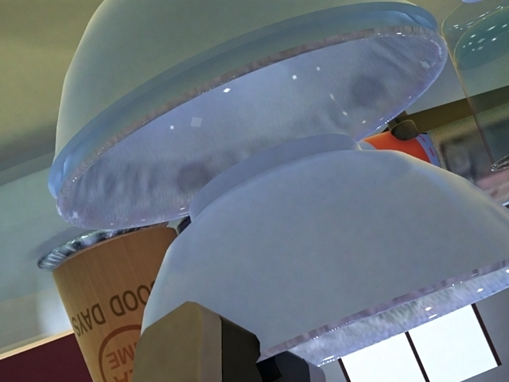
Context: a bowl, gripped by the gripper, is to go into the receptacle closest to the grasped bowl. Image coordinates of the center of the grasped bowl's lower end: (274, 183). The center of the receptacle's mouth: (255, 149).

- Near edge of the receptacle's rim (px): (227, 83)
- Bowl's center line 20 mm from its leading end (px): (301, 249)
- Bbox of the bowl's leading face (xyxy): [189, 133, 358, 224]
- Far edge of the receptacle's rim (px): (271, 184)
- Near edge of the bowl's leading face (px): (261, 151)
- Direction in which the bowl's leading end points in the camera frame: [-0.35, -0.91, 0.21]
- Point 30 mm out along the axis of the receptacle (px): (296, 246)
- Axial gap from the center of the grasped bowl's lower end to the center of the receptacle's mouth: 12.1 mm
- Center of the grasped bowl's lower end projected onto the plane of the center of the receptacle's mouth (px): (257, 143)
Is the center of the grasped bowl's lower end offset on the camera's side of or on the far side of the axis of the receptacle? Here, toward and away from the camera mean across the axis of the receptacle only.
Camera's side
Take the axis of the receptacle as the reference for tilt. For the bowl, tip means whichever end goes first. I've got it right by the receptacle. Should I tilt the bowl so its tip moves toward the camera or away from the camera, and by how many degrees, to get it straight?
Tip toward the camera, 7.6°
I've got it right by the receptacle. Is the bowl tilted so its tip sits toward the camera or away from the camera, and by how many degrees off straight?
Tip away from the camera, 7.6°
